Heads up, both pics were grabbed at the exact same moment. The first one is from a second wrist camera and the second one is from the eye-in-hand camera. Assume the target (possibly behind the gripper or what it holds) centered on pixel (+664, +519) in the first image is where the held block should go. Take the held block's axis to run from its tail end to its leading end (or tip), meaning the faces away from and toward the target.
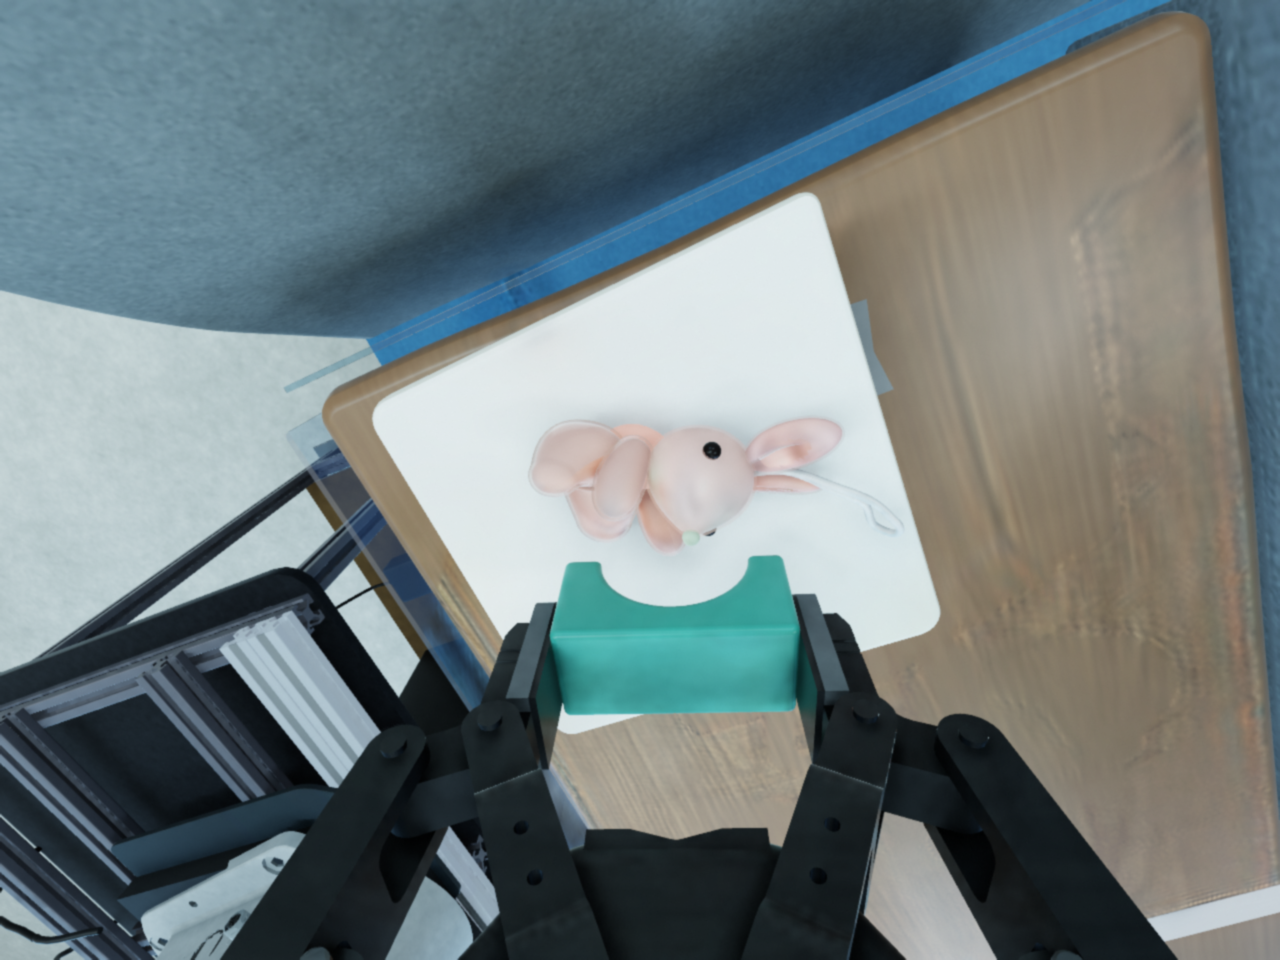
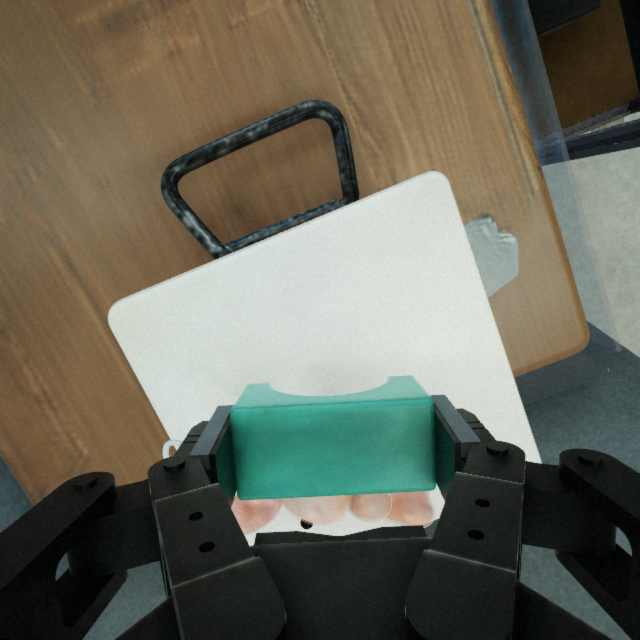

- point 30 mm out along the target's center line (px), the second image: (340, 437)
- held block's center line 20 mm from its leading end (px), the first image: (675, 646)
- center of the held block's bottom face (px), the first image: (675, 596)

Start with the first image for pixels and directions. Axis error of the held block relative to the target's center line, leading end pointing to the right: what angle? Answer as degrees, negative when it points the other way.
-1

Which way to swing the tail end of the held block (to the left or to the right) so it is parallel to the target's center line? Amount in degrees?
1° left

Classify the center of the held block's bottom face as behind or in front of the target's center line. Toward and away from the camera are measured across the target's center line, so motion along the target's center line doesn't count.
behind

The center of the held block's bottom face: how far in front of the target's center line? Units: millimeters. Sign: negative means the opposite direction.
-9
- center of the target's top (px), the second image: (337, 403)
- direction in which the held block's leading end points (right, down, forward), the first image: [0.04, -0.50, 0.87]
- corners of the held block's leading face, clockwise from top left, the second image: (245, 383), (413, 373), (416, 451), (251, 460)
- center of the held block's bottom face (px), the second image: (331, 417)

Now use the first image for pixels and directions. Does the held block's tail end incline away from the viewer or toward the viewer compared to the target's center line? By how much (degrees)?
7° away
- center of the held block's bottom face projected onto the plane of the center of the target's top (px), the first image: (675, 542)
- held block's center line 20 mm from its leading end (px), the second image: (333, 439)
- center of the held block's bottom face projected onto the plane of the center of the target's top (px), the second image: (328, 384)

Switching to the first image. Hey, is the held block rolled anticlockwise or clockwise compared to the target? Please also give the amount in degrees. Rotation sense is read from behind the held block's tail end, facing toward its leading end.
19° clockwise

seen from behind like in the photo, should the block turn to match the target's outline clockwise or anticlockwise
anticlockwise

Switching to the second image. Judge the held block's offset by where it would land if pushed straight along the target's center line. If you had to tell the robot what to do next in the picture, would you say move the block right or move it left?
I'd say move it right.

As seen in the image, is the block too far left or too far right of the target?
Too far left
